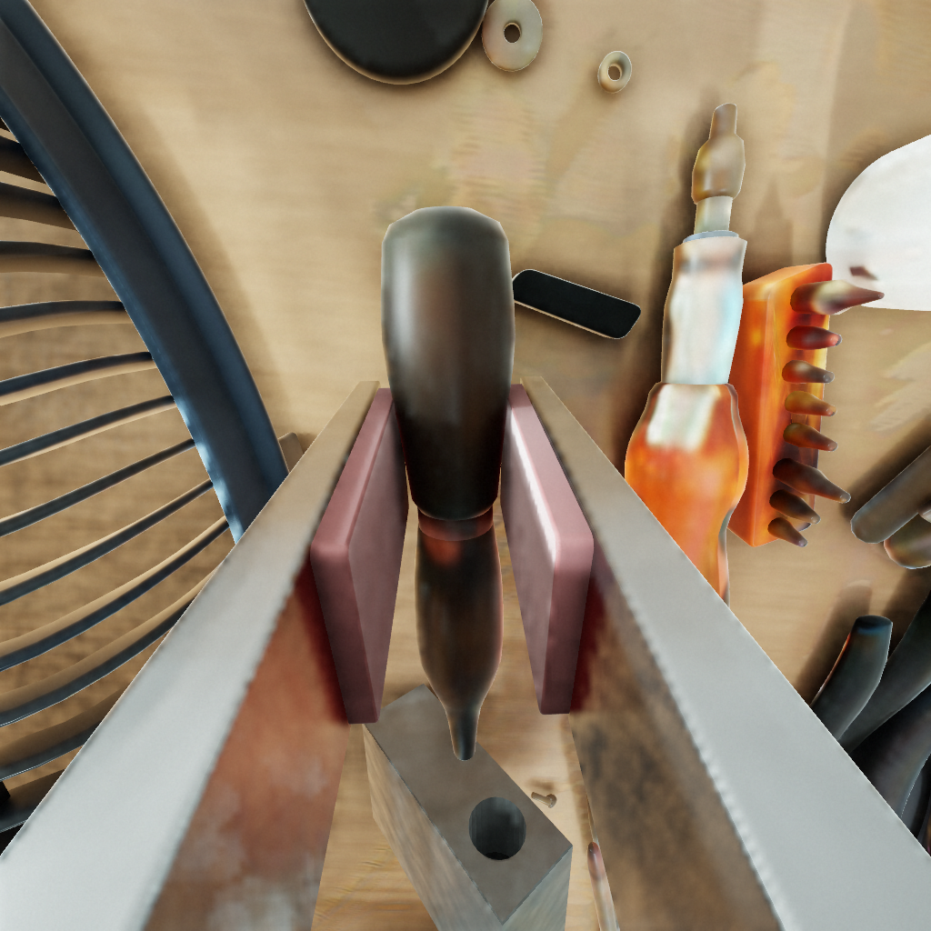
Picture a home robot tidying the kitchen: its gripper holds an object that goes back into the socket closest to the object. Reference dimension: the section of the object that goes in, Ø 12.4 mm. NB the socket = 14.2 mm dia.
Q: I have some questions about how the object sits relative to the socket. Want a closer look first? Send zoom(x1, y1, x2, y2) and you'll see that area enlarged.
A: zoom(210, 501, 640, 931)
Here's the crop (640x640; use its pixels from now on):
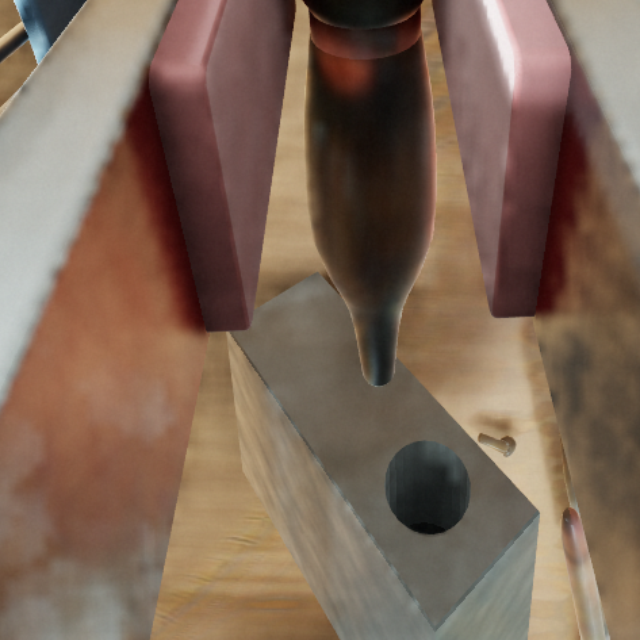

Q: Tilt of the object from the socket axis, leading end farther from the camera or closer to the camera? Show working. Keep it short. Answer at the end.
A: If it were straight, the object would be seen about 38° from end-on
It's seen about 36° from end-on
Its back end leans 38 - 36 = 2° closer to the camera, so its leading end points farther from the camera
So: farther

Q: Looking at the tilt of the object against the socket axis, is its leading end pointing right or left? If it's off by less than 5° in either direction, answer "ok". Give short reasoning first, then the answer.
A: Leading end at (378, 375)
50 mm back along its center line: (368, 85)
If it were straight, that would be at (372, 77)
The difference has a component of 3.6 px left
At about 8.23 px/mm, that's 3.6 / 8.23 = 0.4 mm
Its back end leans asin(0.4 / 50) = 0° that way
So: ok

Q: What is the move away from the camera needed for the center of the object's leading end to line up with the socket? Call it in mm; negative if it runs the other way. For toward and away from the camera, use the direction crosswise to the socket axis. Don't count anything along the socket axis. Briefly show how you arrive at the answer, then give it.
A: Leading end at (378, 375), socket at (427, 484)
Gap along the axis ≈ 28.7 mm
Pushed straight in, it lands at (381, 505)
Its miss has a component of 22.6 px closer to the camera
Scale that way ≈ 6.77 px/mm
Offset = 22.6 / 6.77 = 3.3 mm
So: +3.3
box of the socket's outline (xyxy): [384, 440, 470, 534]
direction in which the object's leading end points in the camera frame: [0.02, 0.93, 0.36]
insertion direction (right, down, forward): [0.01, 0.94, 0.33]
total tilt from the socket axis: 2°
